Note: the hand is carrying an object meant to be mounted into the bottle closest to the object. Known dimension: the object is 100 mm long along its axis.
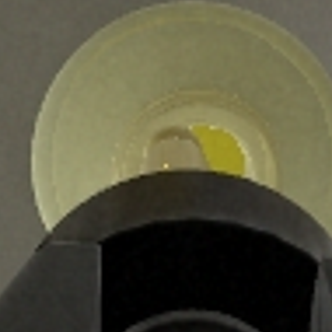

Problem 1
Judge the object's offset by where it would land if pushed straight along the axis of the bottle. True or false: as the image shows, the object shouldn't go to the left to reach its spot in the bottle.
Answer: True

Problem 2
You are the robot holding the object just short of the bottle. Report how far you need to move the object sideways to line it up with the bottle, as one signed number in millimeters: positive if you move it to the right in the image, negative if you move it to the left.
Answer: +3.2 mm

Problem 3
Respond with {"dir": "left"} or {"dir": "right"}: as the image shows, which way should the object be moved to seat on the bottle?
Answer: {"dir": "right"}

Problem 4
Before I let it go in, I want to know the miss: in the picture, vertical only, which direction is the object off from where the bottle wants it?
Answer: Up

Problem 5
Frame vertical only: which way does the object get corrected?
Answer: Toward the bottom

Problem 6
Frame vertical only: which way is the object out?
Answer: Toward the top

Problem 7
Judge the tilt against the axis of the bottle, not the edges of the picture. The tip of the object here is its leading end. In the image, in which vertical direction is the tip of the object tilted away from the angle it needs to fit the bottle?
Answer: Up

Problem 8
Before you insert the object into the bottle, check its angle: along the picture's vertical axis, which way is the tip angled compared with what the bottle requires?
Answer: Up

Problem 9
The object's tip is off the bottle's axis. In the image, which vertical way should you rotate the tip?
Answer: Down
